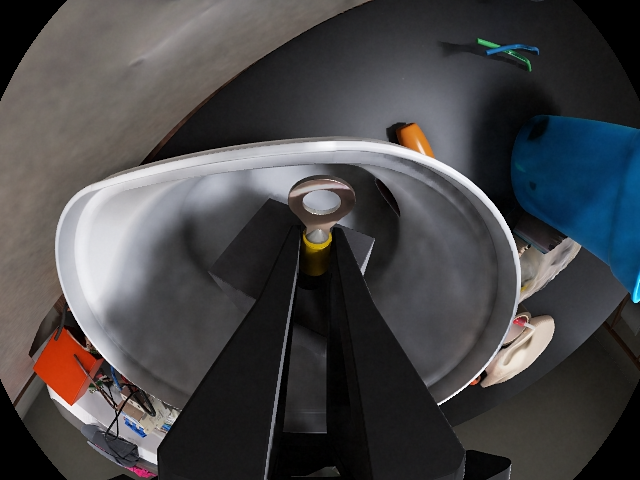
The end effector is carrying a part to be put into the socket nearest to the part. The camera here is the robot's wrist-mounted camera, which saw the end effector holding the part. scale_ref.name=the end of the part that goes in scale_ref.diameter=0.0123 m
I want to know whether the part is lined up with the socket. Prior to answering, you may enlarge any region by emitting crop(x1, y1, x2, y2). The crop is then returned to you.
crop(220, 150, 400, 330)
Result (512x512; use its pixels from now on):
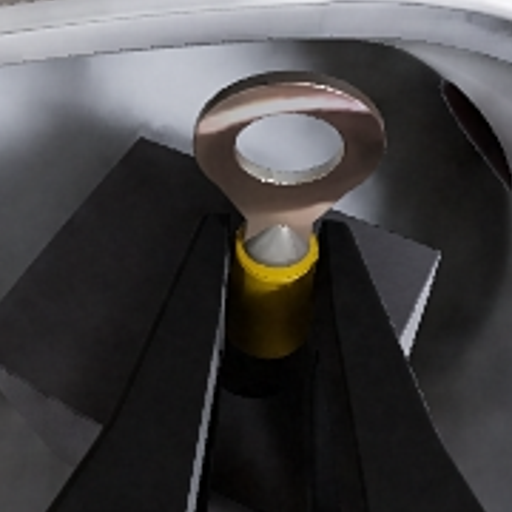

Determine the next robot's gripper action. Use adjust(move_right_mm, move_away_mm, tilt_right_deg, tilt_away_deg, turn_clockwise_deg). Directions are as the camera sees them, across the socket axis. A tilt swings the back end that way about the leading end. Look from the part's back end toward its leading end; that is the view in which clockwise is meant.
adjust(-1.7, -1.3, -4, 6, 0)

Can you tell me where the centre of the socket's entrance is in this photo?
(256, 349)

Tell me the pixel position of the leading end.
(267, 317)

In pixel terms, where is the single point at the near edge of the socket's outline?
(259, 398)

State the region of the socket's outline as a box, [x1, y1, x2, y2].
[203, 304, 309, 397]

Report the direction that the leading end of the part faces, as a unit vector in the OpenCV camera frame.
[-0.08, 0.50, 0.86]

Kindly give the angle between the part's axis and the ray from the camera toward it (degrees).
25

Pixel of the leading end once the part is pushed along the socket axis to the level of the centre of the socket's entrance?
(268, 340)
